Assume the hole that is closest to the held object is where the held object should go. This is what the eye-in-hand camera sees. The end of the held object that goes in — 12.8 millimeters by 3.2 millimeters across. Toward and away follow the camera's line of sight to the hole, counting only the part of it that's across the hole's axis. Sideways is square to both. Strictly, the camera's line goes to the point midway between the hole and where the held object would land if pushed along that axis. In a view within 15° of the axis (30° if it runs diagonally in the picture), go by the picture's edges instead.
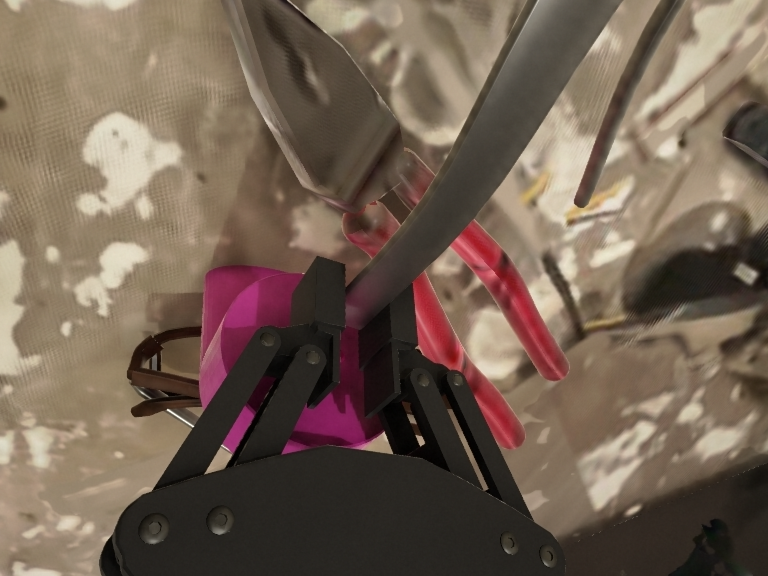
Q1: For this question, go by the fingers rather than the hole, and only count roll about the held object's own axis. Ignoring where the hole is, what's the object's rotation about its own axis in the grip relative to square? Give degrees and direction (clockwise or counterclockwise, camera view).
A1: 4° clockwise
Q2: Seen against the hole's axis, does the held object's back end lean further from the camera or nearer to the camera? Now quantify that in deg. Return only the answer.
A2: nearer, 7 degrees
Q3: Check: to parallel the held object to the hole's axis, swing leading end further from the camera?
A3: no
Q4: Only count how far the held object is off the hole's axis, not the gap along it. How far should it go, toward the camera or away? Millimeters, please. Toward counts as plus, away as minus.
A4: +3 mm
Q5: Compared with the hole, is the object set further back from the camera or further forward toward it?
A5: Further back
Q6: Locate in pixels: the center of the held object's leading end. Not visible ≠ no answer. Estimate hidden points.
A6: [343, 320]
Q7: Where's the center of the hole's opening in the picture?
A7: [321, 351]
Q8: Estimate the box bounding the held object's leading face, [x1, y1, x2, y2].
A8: [322, 311, 364, 330]
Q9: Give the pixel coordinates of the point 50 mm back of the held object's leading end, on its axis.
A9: [431, 208]
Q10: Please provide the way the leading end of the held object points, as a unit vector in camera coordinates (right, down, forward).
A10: [-0.42, 0.50, 0.76]
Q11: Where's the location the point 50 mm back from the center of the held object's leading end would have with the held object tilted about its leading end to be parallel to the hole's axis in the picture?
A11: [443, 194]
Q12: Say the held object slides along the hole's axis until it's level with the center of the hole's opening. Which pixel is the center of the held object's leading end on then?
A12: [325, 343]
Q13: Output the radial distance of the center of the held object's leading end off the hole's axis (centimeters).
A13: 0.3 cm
